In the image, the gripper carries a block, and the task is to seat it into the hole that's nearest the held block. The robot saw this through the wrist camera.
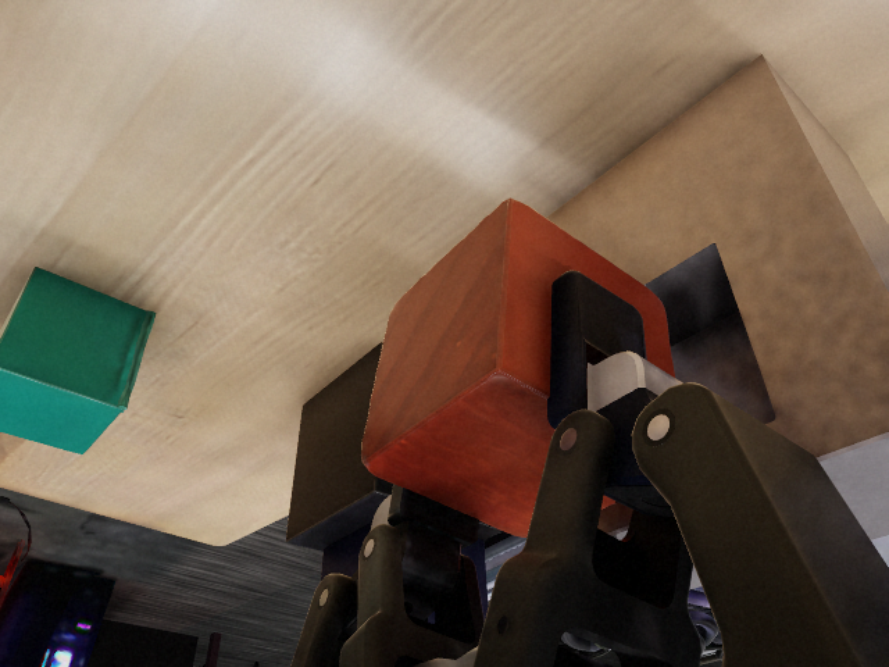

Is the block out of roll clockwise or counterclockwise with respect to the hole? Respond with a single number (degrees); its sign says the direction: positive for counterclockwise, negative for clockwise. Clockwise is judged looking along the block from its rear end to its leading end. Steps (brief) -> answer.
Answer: Across its leading end, its midline runs from [592, 345] to [601, 512]
Matched to the hole, that would run from [591, 346] to [603, 511]
So it's rolled about 1° clockwise
So: -1
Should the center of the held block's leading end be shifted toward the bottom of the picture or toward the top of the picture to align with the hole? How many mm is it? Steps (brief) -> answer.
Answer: Leading end at [596, 421], hole at [649, 370]
Gap along the axis ≈ 7.1 mm
Pushed straight in, it lands at [614, 429]
Its miss has a component of 68.7 px toward the bottom of the picture
Scale that way ≈ 3.92 px/mm
Offset = 68.7 / 3.92 = 17.5 mm
So: up, 17.5 mm
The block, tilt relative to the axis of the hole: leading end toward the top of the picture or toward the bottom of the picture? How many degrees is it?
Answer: down, 2 deg
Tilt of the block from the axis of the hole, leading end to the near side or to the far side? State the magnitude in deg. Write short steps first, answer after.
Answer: Leading end at [596, 421]
50 mm back along its center line: [435, 331]
If it were straight, that would be at [445, 346]
The difference has a component of 18.8 px to the far side
At about 2.45 px/mm, that's 18.8 / 2.45 = 7.7 mm
Its rear end leans asin(7.7 / 50) = 9° that way, so its leading end points to the near side
So: near side, 9 deg
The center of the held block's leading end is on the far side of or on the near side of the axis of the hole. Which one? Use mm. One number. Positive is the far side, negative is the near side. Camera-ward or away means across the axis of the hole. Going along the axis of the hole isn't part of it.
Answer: +0.7
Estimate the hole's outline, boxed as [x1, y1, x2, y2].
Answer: [560, 241, 777, 499]
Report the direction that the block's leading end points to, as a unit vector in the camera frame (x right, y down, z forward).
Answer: [0.80, 0.45, 0.40]
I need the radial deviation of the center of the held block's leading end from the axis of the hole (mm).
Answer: 17.5 mm
